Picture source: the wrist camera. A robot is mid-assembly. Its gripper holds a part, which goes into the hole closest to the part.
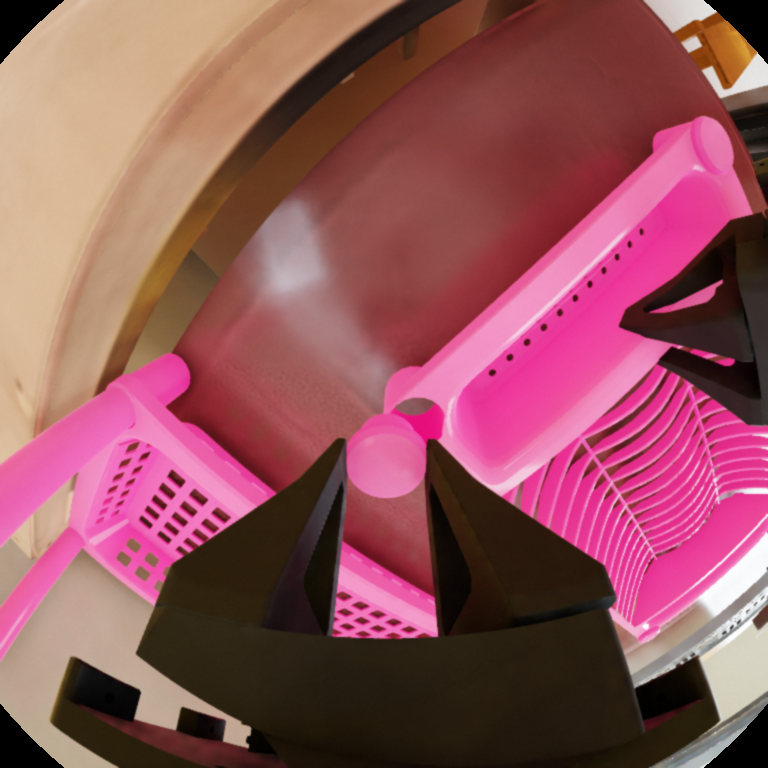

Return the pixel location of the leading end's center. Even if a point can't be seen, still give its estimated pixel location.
(387,438)

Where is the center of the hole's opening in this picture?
(417,424)

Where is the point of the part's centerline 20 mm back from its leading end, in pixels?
(386,468)

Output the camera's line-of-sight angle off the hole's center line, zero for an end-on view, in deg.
29°

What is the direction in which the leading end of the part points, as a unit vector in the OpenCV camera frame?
[0.02, -0.36, 0.93]

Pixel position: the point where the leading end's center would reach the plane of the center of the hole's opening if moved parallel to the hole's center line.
(387,430)

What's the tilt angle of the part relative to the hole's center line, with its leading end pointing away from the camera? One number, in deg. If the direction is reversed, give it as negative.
1

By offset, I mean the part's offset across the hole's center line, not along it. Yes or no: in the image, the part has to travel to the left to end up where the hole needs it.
No

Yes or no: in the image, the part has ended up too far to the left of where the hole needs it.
Yes

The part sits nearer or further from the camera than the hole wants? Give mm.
Further, 2.3 mm.

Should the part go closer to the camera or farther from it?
Closer

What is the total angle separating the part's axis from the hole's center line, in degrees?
1°
